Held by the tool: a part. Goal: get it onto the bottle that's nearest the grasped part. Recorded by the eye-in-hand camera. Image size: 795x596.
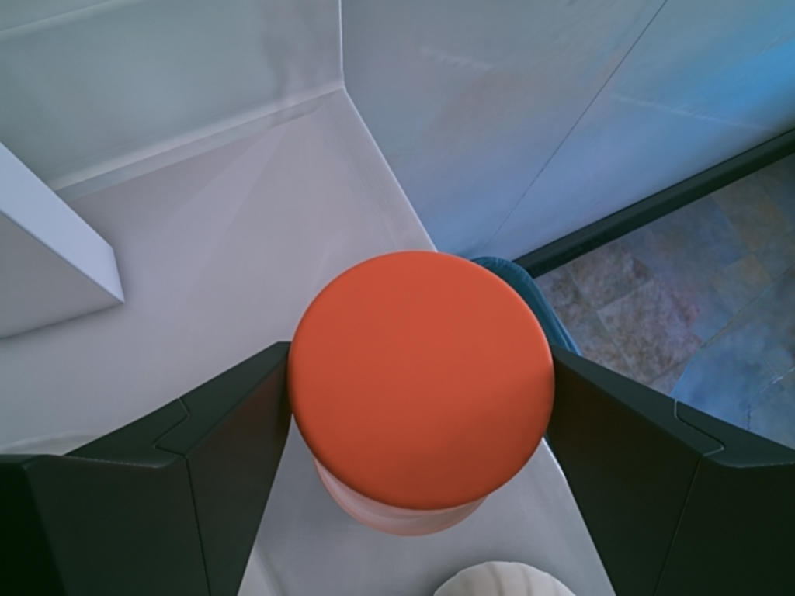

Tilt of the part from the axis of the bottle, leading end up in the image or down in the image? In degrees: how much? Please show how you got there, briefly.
Leading end at (415, 386)
10 mm back along its center line: (419, 373)
If it were straight, that would be at (422, 381)
The difference has a component of 8.0 px up in the image
At about 4.6 px/mm, that's 8.0 / 4.6 = 1.7 mm
Its back end leans asin(1.7 / 10) = 10° that way, so its leading end points down in the image
Answer: down, 10°

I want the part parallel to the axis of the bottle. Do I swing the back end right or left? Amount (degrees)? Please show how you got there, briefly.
Leading end at (415, 386)
10 mm back along its center line: (419, 373)
If it were straight, that would be at (422, 381)
The difference has a component of 3.0 px left
At about 4.52 px/mm, that's 3.0 / 4.52 = 0.7 mm
Its back end leans asin(0.7 / 10) = 4° that way, so its leading end points right
Answer: right, 4°

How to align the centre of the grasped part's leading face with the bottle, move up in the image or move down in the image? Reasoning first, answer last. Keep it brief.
Leading end at (415, 386), bottle at (411, 428)
Gap along the axis ≈ 6.5 mm
Pushed straight on, it lands at (412, 388)
Its miss has a component of 39.3 px up in the image
Scale that way ≈ 4.12 px/mm
Offset = 39.3 / 4.12 = 9.5 mm
Answer: down

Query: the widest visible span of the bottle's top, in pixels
205 px

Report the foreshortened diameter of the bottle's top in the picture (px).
193 px

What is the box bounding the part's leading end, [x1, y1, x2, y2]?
[297, 282, 532, 514]

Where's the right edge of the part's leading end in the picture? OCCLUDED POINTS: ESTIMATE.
(531, 385)

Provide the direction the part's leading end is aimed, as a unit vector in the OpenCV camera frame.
[-0.04, 0.44, 0.90]

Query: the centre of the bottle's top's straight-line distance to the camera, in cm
12.1 cm

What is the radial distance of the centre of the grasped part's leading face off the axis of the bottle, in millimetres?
9.5 mm
